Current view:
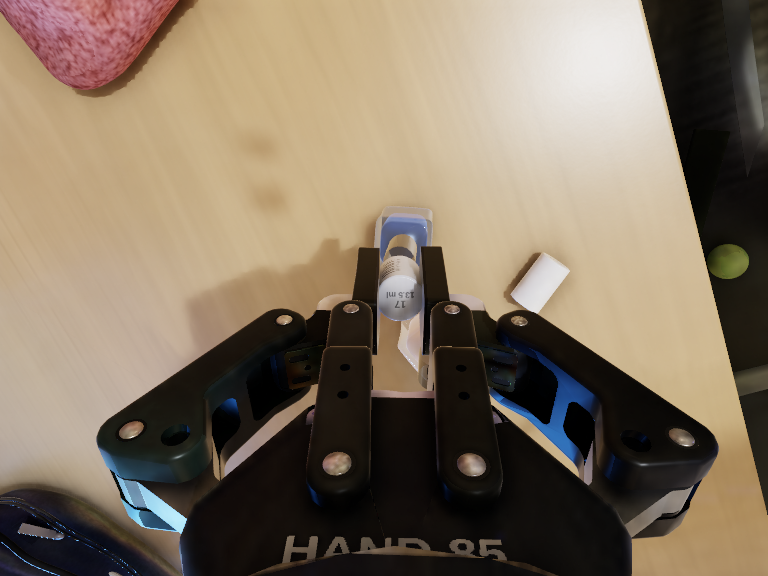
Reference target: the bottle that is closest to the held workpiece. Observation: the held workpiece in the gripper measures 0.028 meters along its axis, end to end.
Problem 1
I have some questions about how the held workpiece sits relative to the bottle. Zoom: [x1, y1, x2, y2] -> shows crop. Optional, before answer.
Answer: [340, 220, 440, 320]
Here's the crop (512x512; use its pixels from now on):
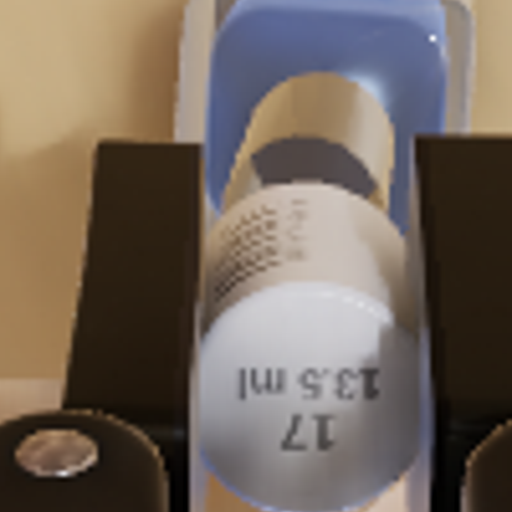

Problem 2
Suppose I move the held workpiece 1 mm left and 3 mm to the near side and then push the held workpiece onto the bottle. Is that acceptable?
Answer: No. Tilt the held workpiece's back end 4° left, pivoting on its leading end. Then make that move, and guide it straight on.
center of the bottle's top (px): (303, 214)
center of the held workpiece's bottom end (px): (303, 291)
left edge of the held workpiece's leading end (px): (193, 267)
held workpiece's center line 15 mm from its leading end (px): (306, 348)
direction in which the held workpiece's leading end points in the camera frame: [0.02, -0.29, 0.96]
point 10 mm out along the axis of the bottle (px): (295, 246)
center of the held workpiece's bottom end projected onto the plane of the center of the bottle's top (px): (312, 251)
